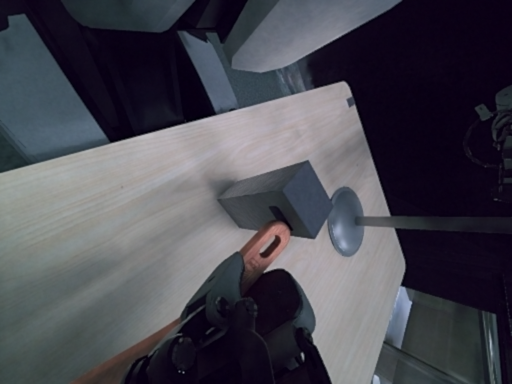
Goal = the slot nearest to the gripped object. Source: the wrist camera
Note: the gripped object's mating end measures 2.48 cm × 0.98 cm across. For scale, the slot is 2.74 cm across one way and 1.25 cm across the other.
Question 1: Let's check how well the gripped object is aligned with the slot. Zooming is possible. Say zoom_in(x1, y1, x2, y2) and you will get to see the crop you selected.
zoom_in(220, 160, 330, 270)
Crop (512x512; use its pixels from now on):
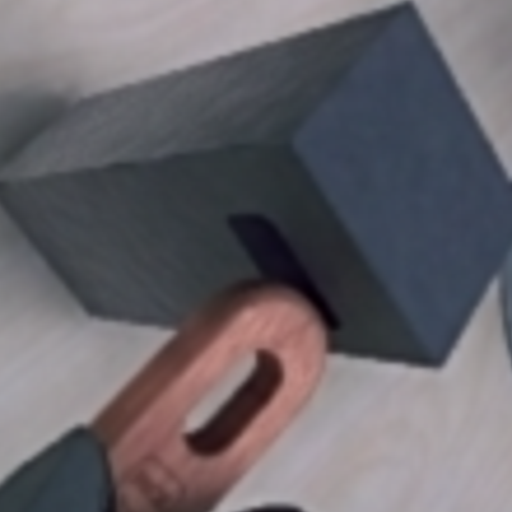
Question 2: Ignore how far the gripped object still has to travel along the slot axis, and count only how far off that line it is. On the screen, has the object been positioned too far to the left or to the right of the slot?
It has been positioned too far to the right.
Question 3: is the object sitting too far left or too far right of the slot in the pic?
too far right
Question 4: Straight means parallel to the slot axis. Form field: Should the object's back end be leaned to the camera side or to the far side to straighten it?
The back end should be leaned 17° to the camera side.
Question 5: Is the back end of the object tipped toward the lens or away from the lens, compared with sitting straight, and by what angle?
Away from the lens, 17°
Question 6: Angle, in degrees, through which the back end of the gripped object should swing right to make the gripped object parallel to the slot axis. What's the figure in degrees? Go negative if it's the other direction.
+6
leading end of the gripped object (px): (303, 301)
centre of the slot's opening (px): (282, 272)
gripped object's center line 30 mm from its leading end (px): (180, 432)
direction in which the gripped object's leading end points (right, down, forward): [0.71, -0.68, 0.21]
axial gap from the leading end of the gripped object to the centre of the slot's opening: 2 mm
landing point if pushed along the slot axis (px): (309, 293)
